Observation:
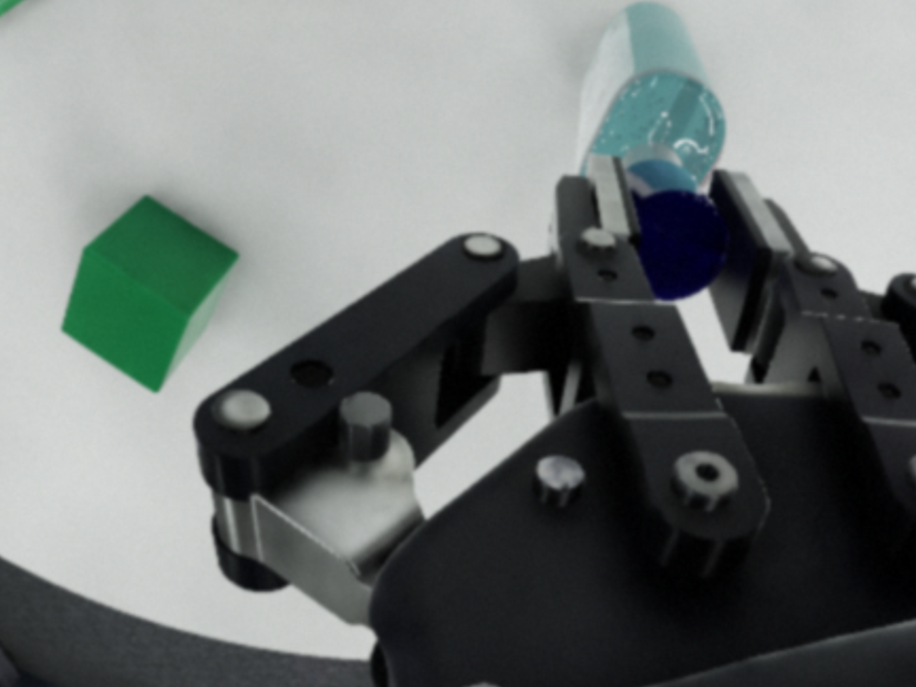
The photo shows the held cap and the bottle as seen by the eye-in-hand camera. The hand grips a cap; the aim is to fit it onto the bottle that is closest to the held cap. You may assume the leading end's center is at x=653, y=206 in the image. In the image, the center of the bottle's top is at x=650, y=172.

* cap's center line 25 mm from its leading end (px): x=670, y=244
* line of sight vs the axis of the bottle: 24°
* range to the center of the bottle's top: 19.2 cm
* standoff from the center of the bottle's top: 14.8 mm
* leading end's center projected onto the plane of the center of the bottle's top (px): x=649, y=179
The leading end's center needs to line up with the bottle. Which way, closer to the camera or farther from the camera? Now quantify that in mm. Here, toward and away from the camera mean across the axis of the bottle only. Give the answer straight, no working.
closer, 1.9 mm
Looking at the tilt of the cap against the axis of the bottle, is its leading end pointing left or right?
left
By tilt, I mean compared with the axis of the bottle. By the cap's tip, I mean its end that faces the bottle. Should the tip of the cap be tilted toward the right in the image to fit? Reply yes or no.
yes
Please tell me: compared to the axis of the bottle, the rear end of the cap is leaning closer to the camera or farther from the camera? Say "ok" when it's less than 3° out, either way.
closer
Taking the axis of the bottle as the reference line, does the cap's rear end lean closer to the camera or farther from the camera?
closer
